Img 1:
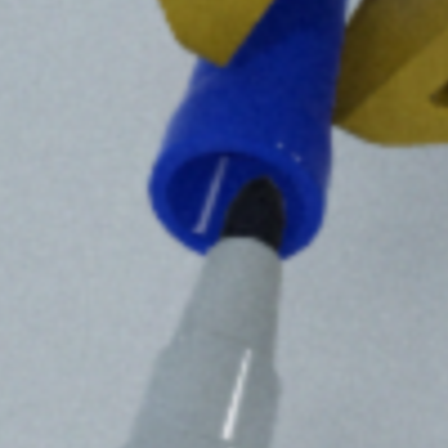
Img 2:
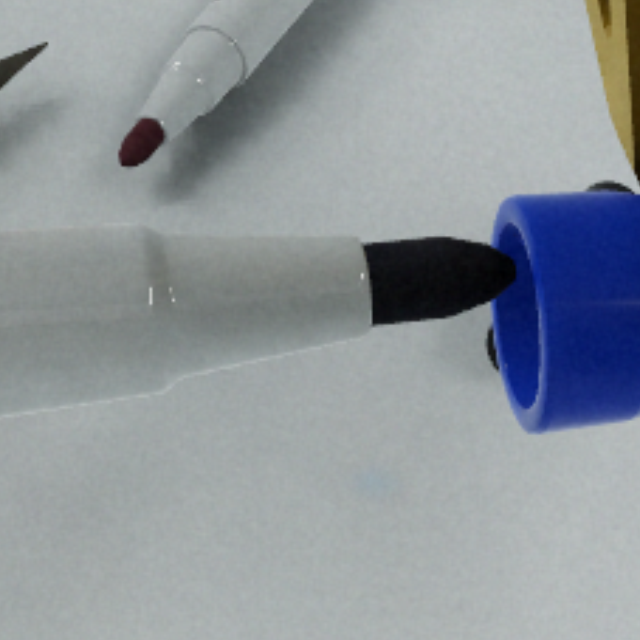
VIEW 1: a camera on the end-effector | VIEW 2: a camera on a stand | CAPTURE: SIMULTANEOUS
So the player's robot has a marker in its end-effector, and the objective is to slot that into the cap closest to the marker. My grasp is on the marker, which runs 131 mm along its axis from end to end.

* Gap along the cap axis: 0.5 mm
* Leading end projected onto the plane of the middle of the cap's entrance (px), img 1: (266, 176)
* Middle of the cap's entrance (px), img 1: (235, 204)
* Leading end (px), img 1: (265, 180)
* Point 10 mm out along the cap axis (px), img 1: (212, 297)
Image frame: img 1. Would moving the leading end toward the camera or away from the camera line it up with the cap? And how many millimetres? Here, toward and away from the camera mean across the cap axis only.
Away, 3.7 mm
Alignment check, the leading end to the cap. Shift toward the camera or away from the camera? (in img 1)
Away
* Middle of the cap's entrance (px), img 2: (515, 316)
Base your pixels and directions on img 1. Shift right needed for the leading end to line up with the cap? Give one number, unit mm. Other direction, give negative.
-1.8
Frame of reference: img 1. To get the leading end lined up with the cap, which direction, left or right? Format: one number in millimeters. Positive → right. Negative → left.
-1.8
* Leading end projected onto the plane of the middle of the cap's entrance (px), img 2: (523, 268)
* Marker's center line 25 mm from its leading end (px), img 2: (57, 318)
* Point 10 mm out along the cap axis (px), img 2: (344, 333)
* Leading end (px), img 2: (515, 269)
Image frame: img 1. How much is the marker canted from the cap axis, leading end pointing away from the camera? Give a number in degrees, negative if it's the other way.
-1
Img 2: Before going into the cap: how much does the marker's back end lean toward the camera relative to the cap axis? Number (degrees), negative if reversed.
-1
